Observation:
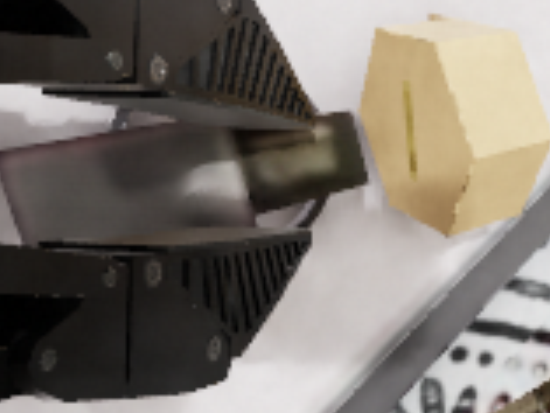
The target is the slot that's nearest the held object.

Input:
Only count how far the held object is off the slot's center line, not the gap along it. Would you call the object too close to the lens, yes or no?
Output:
No
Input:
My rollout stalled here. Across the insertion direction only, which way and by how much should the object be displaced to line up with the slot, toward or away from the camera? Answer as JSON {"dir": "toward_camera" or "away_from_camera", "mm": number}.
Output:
{"dir": "toward_camera", "mm": 15.9}
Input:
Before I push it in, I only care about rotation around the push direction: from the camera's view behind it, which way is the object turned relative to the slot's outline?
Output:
Counterclockwise
